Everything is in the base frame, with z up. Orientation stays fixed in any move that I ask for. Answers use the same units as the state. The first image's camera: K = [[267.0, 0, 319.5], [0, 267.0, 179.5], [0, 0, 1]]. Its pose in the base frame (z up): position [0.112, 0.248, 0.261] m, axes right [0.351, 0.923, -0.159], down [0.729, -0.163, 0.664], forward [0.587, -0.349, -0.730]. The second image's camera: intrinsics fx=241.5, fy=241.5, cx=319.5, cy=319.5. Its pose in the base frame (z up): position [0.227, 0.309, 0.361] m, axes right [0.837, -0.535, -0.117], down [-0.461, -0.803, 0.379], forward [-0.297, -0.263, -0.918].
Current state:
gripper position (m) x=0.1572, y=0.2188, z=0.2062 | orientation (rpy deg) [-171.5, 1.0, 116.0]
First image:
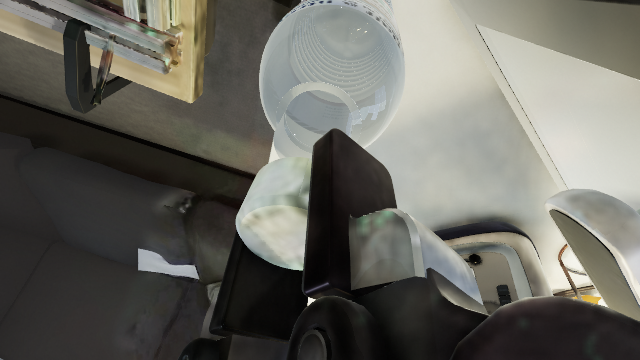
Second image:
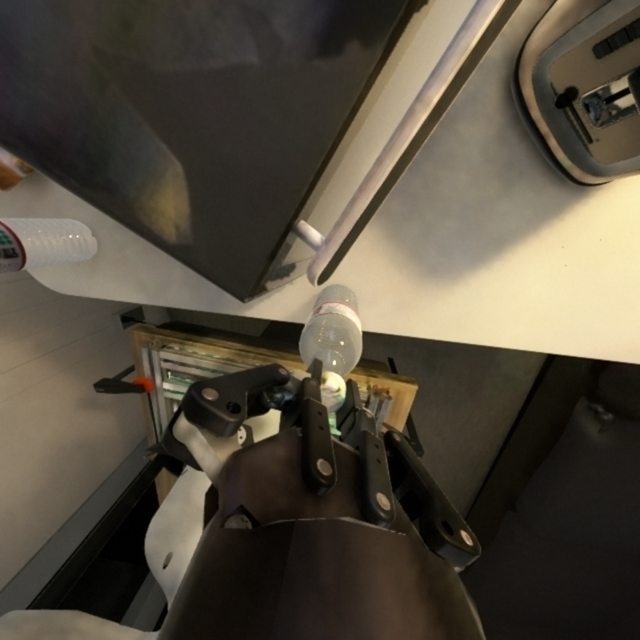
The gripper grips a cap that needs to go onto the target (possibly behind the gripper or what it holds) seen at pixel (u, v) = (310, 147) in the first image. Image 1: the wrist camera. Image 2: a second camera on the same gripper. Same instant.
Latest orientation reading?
[-171.5, 1.0, 116.0]
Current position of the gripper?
x=0.1572, y=0.2188, z=0.2062
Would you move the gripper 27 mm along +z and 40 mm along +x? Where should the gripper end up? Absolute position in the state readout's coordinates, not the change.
x=0.1972, y=0.2188, z=0.2332
